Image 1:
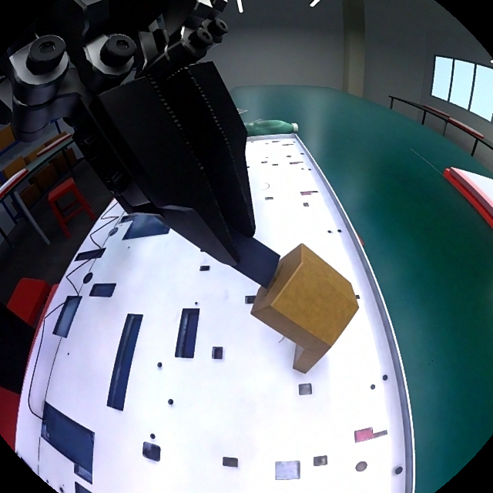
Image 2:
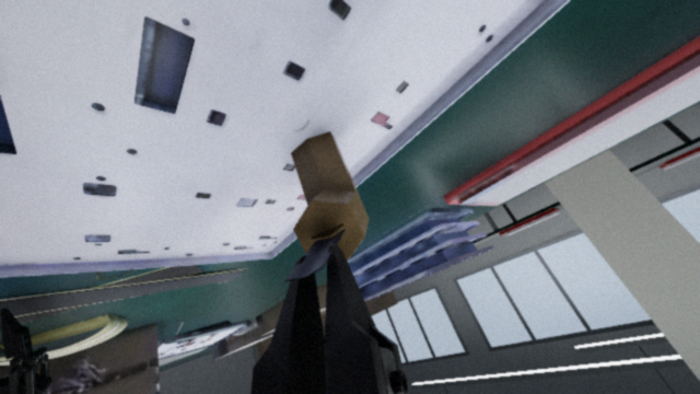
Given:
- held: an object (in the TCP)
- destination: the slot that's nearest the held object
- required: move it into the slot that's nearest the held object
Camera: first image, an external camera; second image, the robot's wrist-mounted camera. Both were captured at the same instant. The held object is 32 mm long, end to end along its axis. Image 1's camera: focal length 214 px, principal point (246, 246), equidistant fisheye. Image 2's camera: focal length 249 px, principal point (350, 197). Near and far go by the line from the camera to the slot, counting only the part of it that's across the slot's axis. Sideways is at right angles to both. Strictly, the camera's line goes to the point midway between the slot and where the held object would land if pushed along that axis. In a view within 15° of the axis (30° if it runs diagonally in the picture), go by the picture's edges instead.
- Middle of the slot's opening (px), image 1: (276, 278)
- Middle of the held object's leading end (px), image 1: (275, 271)
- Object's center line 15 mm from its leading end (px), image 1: (240, 249)
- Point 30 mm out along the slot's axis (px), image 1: (210, 229)
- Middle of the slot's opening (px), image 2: (328, 233)
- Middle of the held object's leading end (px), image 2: (330, 236)
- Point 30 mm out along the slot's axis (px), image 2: (308, 264)
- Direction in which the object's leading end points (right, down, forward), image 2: [0.20, -0.26, 0.95]
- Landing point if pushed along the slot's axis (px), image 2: (331, 234)
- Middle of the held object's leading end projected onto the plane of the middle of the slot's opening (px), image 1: (279, 274)
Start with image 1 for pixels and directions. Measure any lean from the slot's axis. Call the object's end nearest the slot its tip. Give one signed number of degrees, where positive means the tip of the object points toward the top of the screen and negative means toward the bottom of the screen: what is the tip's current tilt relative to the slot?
4
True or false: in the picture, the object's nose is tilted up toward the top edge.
True
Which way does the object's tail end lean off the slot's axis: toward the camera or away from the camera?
Toward
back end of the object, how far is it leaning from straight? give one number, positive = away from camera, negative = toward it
-3°
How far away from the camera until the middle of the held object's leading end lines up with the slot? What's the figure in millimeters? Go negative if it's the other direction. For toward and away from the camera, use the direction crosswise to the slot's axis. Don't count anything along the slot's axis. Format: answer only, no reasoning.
0.4
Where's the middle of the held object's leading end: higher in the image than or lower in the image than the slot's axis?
Higher
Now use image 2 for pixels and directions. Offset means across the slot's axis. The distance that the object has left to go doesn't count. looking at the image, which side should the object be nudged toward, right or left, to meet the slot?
left
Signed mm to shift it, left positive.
1.8 mm
